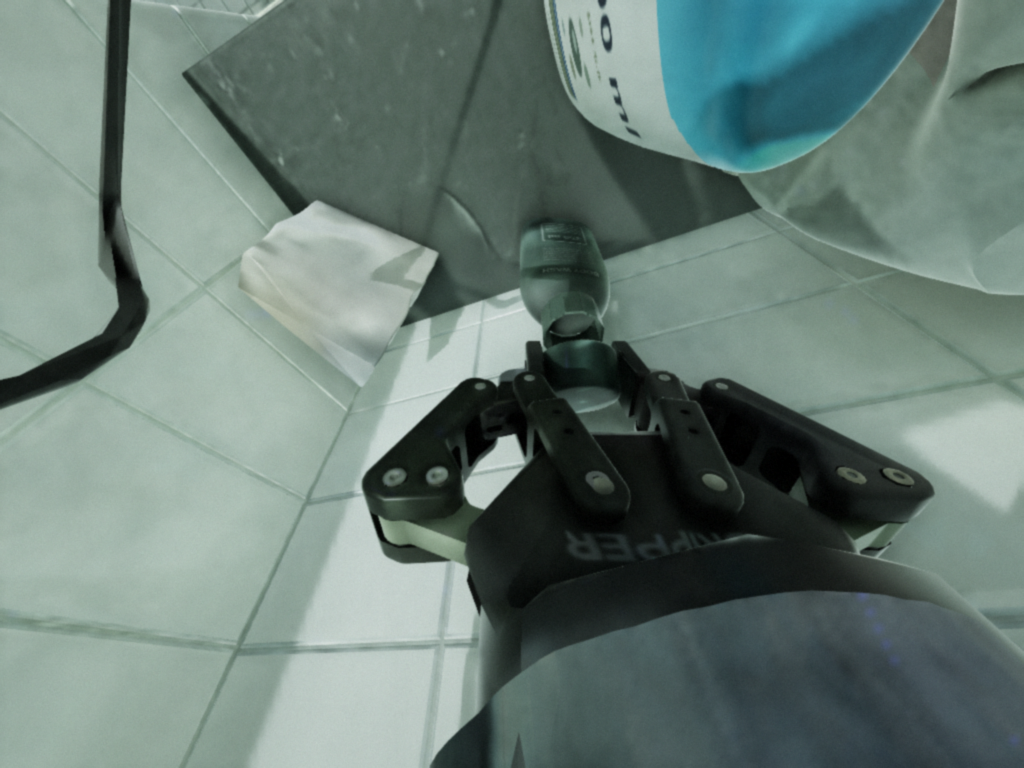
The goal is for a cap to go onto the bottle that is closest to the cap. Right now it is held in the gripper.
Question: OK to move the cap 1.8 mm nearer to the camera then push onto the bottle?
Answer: Not yet. That move goes the wrong way. Swing the cap's rear end 4° to the right and 18° nearer to the camera, pivoting on its leading end. Shift the cap 1.8 mm further from the camera. Then push it straight on.
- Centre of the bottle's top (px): (573, 336)
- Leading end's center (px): (576, 357)
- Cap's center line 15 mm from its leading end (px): (579, 384)
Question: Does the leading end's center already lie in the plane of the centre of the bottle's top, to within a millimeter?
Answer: No
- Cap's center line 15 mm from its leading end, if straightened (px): (580, 378)
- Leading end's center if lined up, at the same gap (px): (577, 359)
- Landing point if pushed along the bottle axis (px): (571, 334)
